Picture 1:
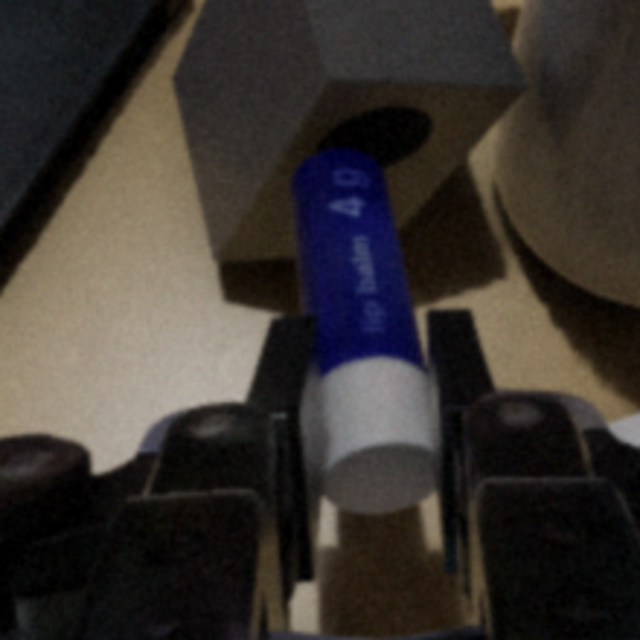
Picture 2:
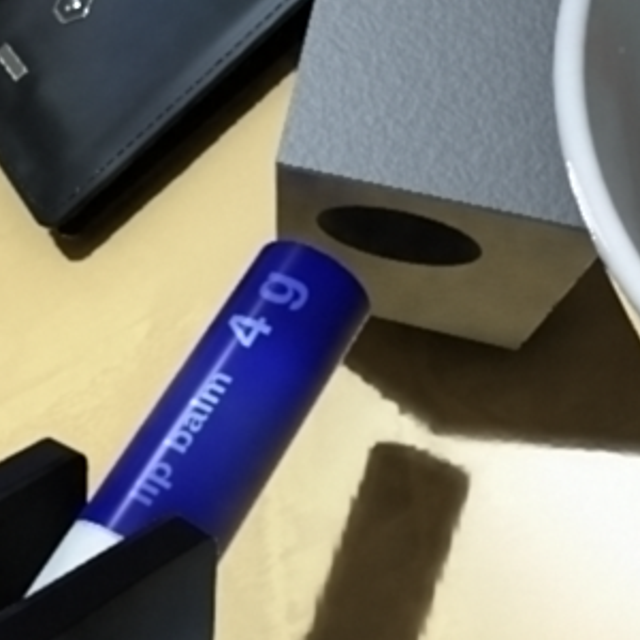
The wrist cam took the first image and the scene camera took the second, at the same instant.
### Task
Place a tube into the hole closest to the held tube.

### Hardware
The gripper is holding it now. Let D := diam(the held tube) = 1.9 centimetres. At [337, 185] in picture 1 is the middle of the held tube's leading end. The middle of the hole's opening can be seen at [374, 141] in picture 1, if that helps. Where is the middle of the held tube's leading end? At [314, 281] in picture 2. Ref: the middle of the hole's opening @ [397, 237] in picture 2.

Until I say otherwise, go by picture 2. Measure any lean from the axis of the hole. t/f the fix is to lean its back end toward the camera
false
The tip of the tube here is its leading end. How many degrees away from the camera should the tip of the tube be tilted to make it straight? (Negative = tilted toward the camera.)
-16.8°
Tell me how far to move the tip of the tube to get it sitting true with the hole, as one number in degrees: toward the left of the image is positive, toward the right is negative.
16.1°
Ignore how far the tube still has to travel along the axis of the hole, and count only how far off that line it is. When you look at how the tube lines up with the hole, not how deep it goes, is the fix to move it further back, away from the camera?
No
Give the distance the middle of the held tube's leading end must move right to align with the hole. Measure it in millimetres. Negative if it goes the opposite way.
+10.5
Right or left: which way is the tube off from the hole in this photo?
It's off to the left.
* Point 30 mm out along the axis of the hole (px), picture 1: [417, 270]
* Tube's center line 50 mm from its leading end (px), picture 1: [369, 386]
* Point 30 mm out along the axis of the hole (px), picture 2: [356, 430]
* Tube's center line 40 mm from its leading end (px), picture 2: [178, 493]
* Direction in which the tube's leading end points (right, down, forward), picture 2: [0.56, -0.68, 0.48]
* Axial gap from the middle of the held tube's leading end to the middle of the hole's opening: 9.3 mm
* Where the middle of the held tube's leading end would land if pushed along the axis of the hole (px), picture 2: [327, 225]
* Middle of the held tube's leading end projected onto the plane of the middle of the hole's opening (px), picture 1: [325, 146]
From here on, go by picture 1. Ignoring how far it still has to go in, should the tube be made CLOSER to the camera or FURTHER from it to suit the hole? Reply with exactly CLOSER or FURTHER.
FURTHER
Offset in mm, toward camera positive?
4.3 mm
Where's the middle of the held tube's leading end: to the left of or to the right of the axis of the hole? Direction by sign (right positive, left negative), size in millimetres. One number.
-9.8
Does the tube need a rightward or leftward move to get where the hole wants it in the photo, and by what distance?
Rightward, 9.8 mm
